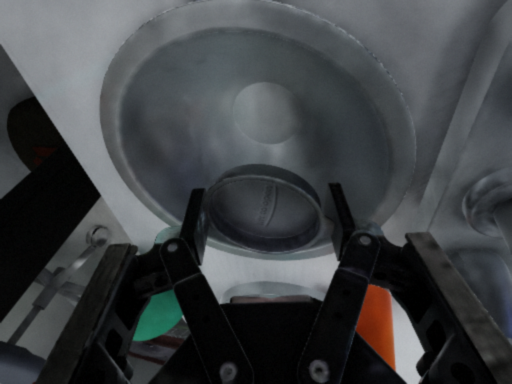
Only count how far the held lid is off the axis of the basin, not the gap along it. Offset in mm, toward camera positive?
-9.3 mm
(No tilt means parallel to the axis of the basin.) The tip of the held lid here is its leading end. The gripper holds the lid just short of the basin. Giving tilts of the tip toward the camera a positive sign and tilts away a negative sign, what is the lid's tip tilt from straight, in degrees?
+2.0°
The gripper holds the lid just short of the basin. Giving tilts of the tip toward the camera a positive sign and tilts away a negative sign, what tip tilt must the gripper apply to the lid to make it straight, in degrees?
-2.0°
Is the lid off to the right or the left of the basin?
It's off to the right.
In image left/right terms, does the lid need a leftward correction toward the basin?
Yes
